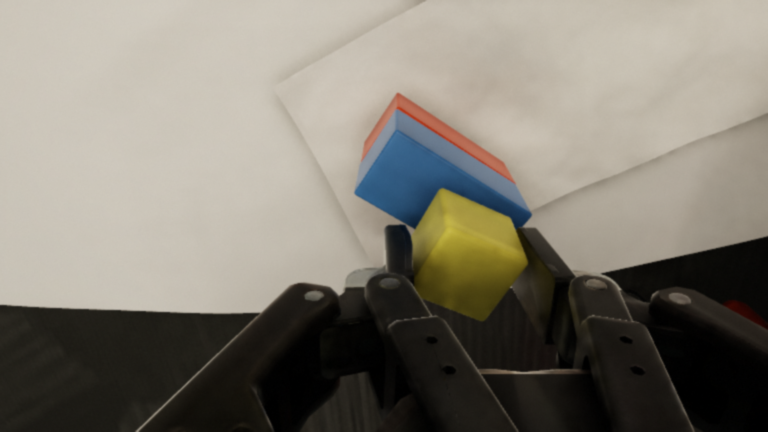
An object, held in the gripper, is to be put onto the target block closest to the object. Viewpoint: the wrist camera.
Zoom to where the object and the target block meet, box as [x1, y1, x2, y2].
[310, 50, 690, 430]
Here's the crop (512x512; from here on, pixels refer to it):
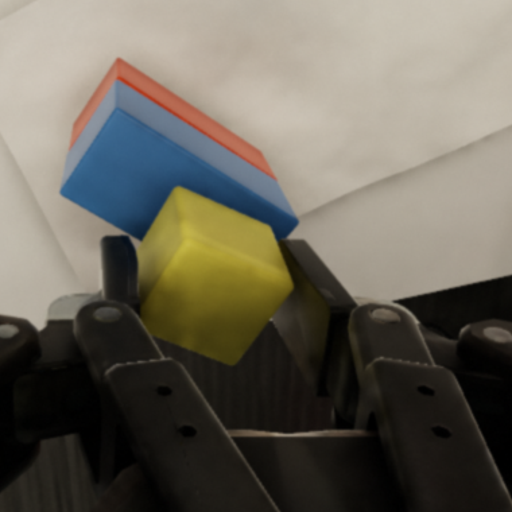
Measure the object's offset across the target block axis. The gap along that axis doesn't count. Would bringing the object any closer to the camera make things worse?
No
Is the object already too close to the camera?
No
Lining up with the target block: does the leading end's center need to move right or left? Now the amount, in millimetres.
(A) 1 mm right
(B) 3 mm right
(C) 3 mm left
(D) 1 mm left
C
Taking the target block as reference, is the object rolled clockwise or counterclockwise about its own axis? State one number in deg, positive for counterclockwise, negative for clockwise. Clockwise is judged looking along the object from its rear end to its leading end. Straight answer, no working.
+6.9
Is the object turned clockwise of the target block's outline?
No.
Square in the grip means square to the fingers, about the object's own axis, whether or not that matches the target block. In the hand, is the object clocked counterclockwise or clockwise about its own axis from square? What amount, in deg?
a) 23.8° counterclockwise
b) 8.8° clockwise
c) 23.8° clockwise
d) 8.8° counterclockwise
c
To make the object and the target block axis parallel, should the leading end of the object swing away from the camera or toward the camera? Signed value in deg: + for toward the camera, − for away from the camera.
-3.8
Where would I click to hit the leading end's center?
(198, 244)
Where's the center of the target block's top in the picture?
(180, 208)
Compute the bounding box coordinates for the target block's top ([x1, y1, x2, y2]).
[57, 106, 302, 298]
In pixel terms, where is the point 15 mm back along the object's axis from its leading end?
(205, 276)
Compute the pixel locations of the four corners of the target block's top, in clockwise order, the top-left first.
(116, 106), (302, 222), (236, 298), (57, 195)
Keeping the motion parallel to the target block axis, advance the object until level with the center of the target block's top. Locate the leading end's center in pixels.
(197, 240)
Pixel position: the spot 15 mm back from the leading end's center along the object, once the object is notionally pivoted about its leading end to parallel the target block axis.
(205, 273)
